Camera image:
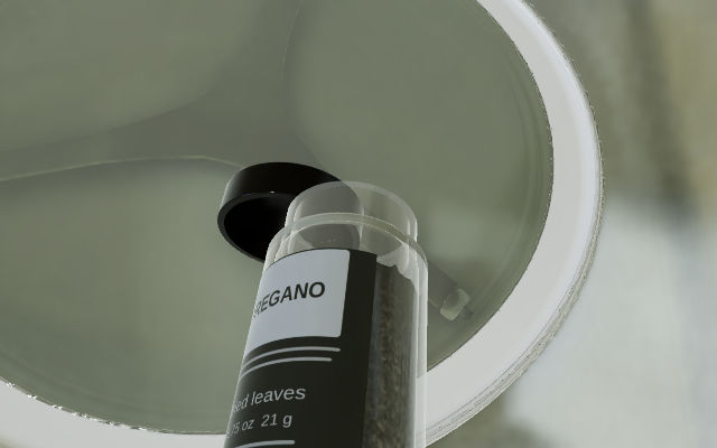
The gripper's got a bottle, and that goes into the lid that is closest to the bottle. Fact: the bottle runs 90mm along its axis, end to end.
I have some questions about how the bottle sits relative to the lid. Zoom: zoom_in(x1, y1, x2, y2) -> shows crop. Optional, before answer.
zoom_in(170, 18, 600, 448)
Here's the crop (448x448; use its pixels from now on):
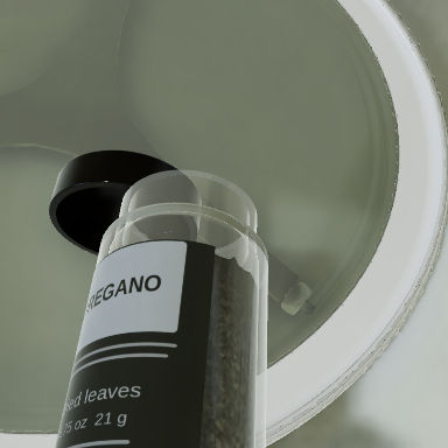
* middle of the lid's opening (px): (123, 226)
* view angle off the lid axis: 59°
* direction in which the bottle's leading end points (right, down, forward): [0.08, -0.78, 0.63]
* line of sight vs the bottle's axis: 52°
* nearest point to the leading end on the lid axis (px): (121, 234)
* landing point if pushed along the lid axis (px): (190, 208)
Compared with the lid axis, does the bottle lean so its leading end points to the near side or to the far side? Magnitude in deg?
far side, 6°
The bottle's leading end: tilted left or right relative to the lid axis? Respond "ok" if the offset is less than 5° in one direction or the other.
ok
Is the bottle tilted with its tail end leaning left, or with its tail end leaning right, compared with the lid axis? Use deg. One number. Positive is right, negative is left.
+1
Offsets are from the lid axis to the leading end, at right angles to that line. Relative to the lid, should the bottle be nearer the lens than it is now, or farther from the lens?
Farther
